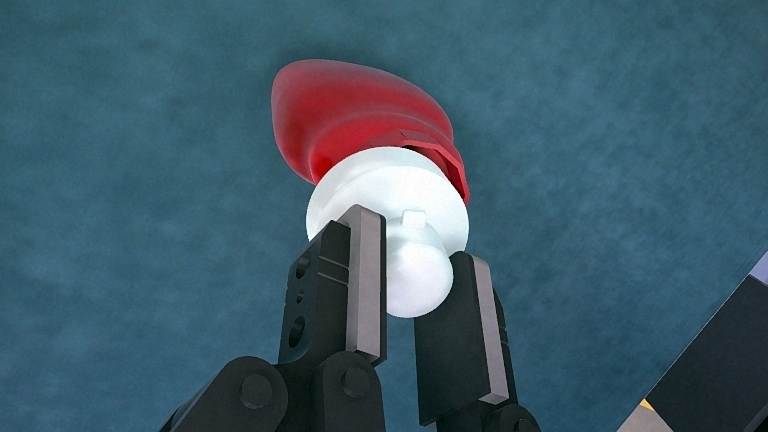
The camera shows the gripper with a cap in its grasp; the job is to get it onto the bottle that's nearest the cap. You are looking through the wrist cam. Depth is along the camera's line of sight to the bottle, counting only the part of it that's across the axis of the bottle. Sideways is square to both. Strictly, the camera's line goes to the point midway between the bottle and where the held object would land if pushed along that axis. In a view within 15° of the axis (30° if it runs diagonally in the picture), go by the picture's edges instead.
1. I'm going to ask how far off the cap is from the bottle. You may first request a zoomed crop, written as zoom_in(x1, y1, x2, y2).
zoom_in(240, 20, 520, 300)
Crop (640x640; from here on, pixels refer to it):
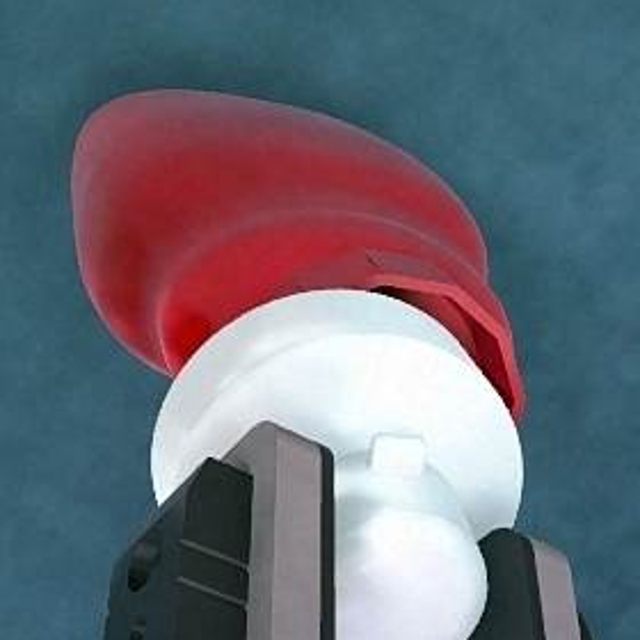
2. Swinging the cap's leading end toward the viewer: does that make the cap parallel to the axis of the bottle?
no
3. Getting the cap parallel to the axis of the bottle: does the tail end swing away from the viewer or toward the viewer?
toward
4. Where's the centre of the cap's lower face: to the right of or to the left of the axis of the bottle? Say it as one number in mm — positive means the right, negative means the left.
-9
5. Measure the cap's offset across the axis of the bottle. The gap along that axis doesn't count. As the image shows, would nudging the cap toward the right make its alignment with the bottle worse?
No
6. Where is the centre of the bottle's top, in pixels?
(385, 415)
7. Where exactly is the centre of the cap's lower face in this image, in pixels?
(321, 447)
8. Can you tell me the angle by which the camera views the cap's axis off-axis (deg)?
31°
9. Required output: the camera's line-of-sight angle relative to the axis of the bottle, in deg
25°
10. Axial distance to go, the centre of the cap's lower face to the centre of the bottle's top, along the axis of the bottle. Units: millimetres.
4 mm
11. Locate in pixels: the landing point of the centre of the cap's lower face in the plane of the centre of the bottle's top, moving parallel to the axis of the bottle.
(316, 435)
